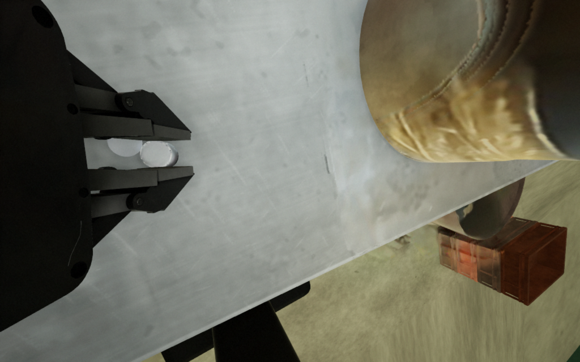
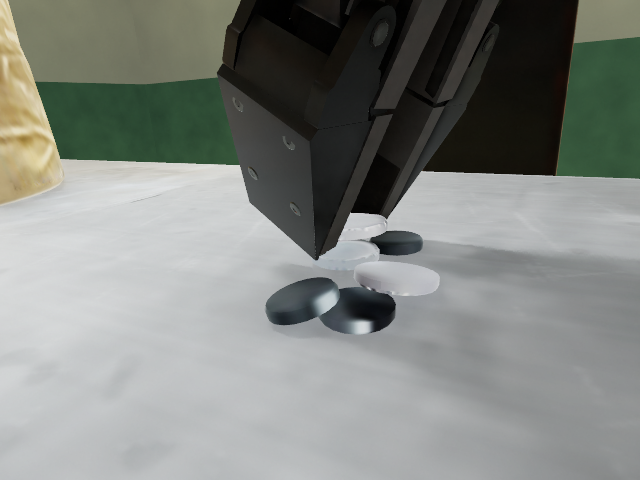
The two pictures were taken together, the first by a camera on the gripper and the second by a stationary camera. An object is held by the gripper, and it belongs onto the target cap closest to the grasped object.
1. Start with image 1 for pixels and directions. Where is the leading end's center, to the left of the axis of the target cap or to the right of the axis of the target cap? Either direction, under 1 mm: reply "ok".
left

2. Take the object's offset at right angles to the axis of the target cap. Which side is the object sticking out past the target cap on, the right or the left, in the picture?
left

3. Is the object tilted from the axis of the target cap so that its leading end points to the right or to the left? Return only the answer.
left

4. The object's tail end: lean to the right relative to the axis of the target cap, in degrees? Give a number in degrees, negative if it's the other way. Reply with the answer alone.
3

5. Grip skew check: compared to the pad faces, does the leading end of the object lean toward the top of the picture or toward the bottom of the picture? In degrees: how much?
Hard to tell from this view: probably between 9° up and 48° down. I'd look again from closer, or from another side.
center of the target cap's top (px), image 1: [163, 155]
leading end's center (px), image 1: [156, 154]
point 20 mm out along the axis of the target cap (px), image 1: [160, 156]
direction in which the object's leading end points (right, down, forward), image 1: [-0.45, -0.14, 0.88]
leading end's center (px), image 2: [351, 230]
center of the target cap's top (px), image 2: [344, 248]
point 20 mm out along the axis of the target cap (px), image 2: [342, 176]
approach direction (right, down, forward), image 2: [0.05, 0.95, 0.31]
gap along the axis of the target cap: 0.6 cm
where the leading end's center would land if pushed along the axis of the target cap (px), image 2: [351, 251]
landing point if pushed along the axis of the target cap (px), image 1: [158, 153]
